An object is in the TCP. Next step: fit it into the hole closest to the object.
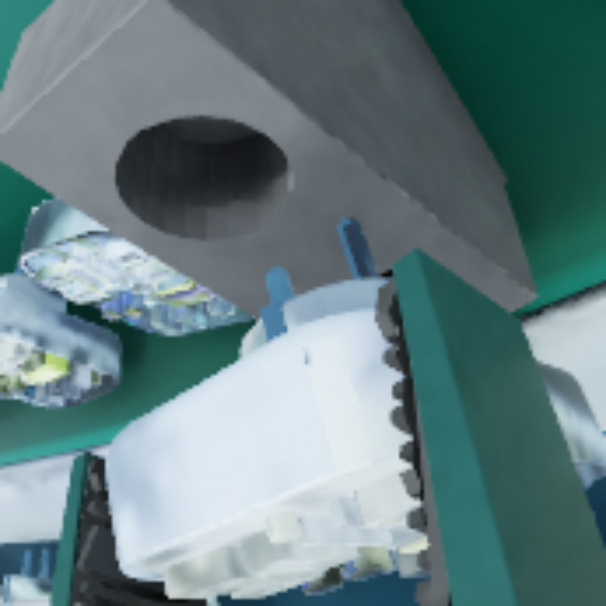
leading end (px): (310, 245)
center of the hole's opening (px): (203, 183)
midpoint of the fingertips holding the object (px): (276, 411)
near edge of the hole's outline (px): (199, 115)
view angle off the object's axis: 58 deg
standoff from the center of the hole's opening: 23.8 mm
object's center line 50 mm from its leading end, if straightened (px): (326, 481)
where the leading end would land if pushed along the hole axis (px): (303, 161)
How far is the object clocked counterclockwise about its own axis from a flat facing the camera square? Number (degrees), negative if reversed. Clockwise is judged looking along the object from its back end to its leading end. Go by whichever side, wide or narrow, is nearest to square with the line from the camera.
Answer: 31
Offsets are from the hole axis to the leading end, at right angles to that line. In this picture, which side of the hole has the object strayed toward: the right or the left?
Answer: It has strayed toward the right.
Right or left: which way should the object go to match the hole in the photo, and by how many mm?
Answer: Left, 22.0 mm
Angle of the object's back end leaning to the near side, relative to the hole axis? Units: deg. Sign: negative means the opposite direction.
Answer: -6
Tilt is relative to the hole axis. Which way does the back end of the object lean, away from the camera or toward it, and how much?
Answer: Away from the camera, 6 degrees.
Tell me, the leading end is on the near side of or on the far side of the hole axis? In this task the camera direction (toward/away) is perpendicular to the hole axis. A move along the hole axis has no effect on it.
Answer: near side
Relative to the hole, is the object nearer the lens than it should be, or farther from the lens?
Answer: Nearer
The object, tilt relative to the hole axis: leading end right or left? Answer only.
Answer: left
